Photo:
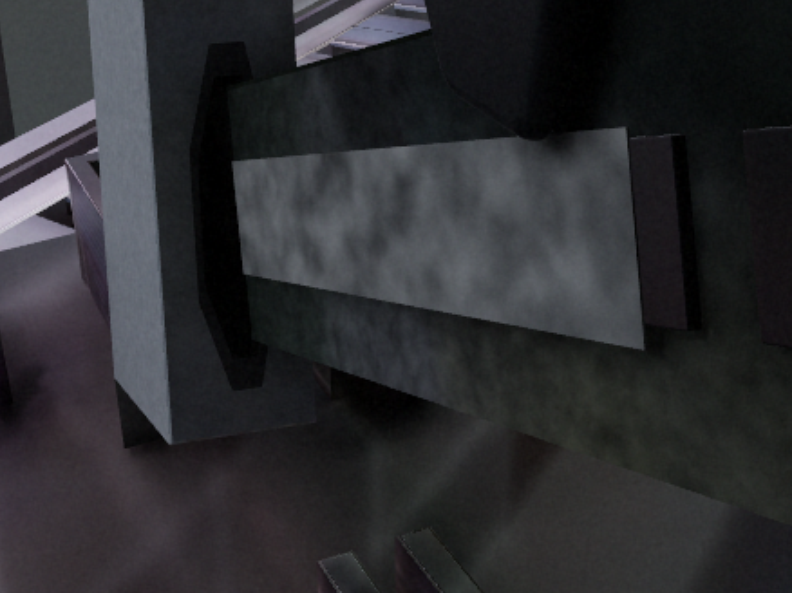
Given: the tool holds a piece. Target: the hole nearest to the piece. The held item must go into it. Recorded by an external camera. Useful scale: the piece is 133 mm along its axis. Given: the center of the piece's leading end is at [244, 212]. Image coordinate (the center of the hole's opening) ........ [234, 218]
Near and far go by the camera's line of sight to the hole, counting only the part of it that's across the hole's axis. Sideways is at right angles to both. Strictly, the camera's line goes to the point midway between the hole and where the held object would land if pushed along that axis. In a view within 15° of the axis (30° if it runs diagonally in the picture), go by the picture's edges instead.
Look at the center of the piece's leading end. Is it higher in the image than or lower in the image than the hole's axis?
Higher
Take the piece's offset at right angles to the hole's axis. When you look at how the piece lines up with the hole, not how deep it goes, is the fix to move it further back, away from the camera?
Yes
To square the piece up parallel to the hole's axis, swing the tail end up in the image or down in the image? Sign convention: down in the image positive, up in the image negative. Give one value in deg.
7
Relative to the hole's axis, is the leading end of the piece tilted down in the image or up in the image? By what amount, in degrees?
Down, 7°
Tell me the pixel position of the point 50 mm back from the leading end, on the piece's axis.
[475, 221]
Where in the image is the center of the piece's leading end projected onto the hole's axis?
[248, 223]
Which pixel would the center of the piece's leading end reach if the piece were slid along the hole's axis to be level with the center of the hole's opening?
[231, 207]
